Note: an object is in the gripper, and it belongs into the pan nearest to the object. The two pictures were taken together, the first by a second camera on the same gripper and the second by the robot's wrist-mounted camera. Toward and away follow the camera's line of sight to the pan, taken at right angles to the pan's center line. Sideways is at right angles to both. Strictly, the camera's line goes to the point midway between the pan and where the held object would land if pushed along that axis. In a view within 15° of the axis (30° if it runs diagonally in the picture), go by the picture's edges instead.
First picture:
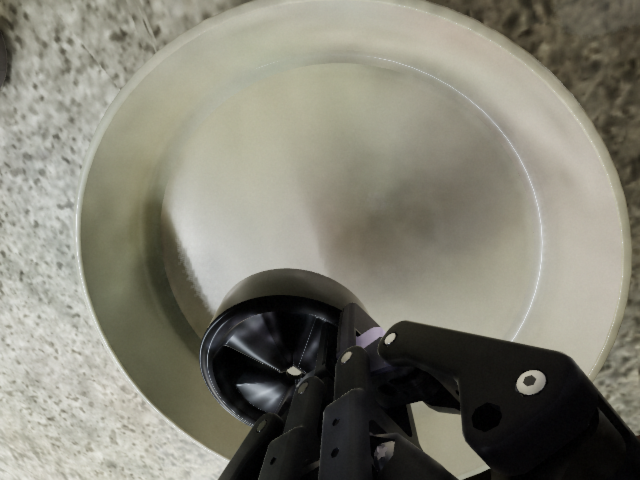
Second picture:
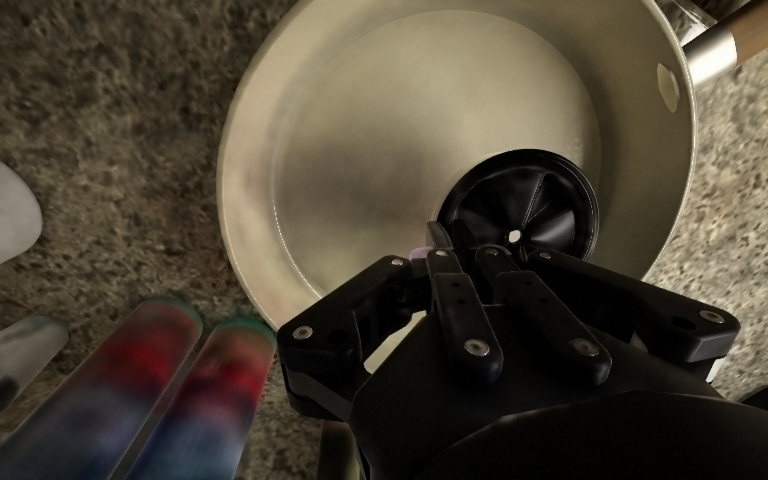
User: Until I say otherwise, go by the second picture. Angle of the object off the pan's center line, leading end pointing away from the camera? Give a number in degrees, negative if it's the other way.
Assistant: 4.4

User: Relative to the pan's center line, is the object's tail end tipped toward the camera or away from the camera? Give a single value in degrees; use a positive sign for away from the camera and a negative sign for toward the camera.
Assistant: -4.4

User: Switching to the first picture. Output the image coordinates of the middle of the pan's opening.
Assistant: [324, 306]

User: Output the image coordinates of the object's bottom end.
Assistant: [295, 337]

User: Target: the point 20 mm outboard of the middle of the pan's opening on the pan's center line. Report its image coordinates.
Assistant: [318, 328]

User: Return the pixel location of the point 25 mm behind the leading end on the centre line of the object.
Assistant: [288, 369]

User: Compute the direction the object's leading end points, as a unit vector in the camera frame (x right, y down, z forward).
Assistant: [0.07, -0.39, 0.92]

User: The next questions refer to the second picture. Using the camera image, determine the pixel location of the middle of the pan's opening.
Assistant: [459, 229]

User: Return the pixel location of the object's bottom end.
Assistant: [499, 225]

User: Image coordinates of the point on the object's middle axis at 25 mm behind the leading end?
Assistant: [516, 240]

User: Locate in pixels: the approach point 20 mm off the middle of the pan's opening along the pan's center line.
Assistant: [468, 244]

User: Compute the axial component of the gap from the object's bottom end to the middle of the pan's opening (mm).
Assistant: 4 mm

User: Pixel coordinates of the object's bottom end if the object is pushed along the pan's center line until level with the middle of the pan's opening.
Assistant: [497, 223]

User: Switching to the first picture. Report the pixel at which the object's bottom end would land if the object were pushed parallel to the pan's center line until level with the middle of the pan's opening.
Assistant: [296, 333]
